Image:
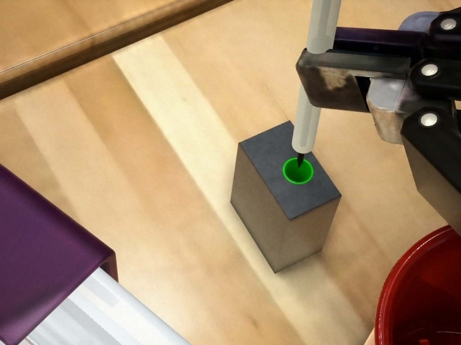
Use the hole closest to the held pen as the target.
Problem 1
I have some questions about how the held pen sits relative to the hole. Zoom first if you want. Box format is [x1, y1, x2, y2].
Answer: [240, 110, 340, 210]
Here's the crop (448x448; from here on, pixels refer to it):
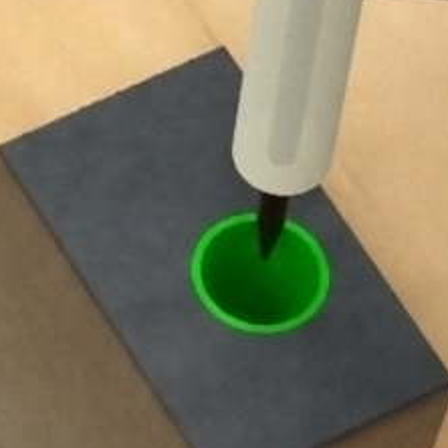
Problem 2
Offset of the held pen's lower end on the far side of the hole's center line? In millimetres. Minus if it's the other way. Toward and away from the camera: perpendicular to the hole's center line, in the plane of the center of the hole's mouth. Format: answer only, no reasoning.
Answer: 0.3
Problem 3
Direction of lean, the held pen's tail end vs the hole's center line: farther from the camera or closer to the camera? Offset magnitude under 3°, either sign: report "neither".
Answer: neither
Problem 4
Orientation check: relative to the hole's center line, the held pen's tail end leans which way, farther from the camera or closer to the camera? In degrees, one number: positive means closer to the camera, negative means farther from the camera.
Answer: -1
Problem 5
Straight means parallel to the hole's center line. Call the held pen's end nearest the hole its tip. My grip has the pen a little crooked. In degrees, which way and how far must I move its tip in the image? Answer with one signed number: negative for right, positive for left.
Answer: 3°
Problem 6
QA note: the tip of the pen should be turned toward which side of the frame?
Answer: Left
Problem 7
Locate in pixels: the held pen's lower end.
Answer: (265, 256)
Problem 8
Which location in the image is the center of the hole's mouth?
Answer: (260, 272)
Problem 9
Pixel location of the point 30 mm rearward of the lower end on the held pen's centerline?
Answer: (298, 56)
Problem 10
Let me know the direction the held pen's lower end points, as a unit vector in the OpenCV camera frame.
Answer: [-0.02, 0.52, 0.85]
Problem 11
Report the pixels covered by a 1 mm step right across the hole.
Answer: 11.7
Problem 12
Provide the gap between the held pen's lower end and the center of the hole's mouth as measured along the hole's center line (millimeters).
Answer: 2.3 mm
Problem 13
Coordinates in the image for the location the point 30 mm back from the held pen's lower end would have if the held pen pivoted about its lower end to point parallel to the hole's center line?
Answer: (315, 64)
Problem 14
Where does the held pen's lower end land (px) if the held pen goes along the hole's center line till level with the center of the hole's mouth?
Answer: (261, 269)
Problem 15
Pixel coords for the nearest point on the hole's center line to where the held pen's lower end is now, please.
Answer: (264, 259)
